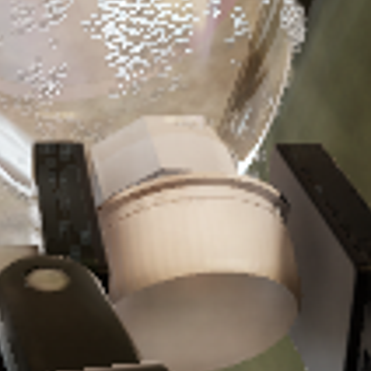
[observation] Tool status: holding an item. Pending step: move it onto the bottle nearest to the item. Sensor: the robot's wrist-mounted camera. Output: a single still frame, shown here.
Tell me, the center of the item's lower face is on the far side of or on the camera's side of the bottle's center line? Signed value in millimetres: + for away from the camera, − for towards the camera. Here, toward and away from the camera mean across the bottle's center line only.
-10.7

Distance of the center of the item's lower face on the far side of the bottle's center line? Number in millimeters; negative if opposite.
-10.7

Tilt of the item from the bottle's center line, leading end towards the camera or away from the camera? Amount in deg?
6 degrees towards

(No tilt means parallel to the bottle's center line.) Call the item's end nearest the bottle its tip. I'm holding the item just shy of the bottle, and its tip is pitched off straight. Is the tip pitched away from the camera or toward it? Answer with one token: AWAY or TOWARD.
TOWARD

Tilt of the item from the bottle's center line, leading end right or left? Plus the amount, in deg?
5 degrees right
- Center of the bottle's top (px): [168, 224]
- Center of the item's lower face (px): [180, 236]
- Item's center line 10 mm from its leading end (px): [194, 300]
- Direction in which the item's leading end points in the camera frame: [-0.09, -0.74, 0.66]
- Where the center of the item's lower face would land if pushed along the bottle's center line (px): [160, 177]
